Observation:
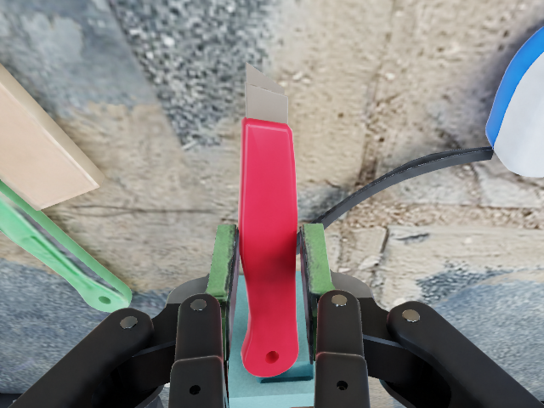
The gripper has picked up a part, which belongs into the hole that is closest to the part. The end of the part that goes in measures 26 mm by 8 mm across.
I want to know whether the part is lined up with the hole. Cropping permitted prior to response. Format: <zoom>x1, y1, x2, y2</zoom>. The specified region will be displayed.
<zoom>180, 158, 430, 408</zoom>
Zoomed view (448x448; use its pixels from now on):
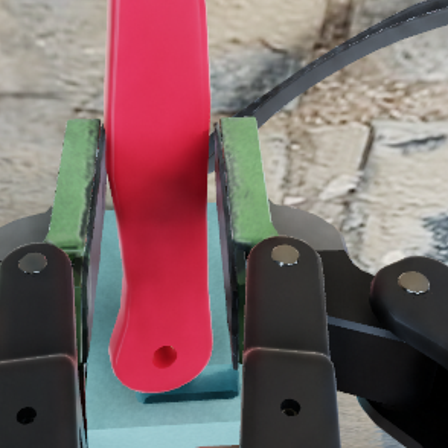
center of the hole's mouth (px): [187, 383]
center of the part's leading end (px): [161, 382]
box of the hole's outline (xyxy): [135, 363, 241, 404]
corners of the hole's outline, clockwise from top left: [136, 369], [238, 363], [241, 398], [135, 404]
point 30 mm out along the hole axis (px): [177, 326]
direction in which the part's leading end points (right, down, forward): [0.02, 0.87, 0.49]
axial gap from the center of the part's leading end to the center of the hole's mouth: 3 mm
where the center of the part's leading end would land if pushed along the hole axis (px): [162, 387]
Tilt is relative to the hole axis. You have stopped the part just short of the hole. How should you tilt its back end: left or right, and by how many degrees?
Left, 7°
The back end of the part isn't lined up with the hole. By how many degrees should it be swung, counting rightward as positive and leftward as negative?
-7°
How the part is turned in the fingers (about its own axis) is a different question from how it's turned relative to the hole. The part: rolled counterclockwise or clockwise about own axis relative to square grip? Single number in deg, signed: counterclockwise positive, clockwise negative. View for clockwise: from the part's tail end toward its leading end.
13
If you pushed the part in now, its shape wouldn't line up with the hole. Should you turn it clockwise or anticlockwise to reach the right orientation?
Turn it clockwise.
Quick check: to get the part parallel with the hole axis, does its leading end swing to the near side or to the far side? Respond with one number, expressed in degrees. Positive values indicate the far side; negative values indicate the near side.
13
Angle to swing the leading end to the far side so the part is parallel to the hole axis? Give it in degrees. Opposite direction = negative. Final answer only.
13
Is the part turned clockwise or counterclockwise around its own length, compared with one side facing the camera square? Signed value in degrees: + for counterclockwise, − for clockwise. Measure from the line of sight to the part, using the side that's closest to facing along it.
12
